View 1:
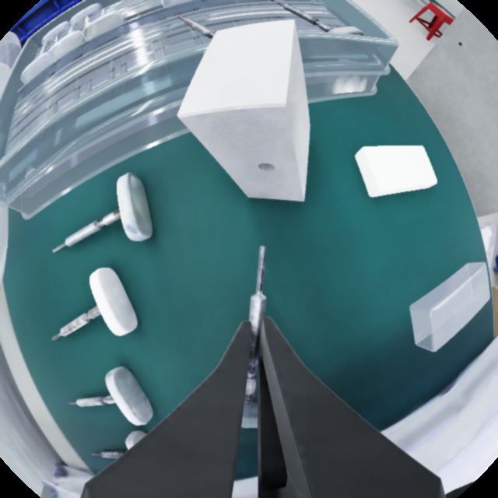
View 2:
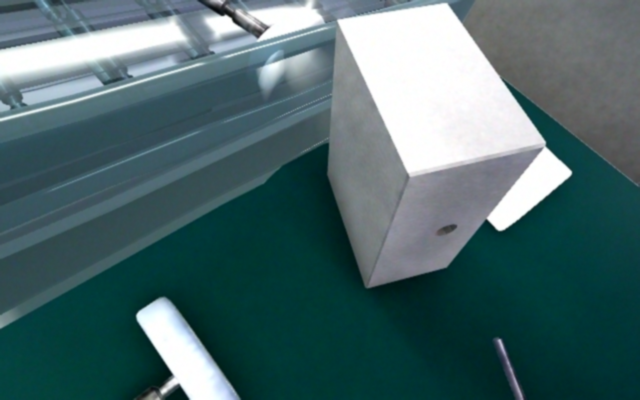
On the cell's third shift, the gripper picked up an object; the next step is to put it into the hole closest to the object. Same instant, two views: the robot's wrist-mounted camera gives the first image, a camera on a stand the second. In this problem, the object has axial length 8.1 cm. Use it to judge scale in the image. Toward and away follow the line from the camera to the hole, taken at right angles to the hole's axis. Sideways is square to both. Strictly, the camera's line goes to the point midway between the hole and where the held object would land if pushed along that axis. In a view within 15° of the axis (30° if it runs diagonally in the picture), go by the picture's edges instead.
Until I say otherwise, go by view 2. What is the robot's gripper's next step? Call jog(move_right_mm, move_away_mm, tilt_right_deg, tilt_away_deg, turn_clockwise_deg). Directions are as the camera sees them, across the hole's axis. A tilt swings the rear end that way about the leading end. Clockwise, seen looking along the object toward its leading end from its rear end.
jog(0.3, -4.7, 4, -11, 0)

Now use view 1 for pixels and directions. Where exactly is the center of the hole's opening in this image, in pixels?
[266, 167]

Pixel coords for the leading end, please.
[263, 245]

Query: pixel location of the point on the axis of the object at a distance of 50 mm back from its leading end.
[251, 365]

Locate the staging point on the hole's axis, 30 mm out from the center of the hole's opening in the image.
[254, 247]

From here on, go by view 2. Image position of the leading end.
[496, 337]

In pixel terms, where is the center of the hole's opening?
[446, 230]

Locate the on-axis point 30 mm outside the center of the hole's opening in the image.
[499, 342]

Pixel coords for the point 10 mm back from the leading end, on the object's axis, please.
[513, 380]

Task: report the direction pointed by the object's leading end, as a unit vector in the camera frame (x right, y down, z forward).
[-0.27, -0.91, 0.30]

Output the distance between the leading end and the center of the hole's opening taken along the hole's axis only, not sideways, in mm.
28.6 mm

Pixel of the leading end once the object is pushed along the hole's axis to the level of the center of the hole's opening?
[447, 235]

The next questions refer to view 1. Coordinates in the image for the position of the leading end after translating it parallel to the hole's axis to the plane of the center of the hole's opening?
[273, 172]

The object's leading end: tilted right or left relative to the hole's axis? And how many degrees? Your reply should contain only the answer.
left, 4°

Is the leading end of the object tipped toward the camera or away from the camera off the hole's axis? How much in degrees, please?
toward, 11°

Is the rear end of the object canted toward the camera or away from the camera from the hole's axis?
away

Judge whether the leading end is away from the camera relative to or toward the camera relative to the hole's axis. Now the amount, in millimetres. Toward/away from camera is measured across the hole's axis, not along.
away, 3.7 mm
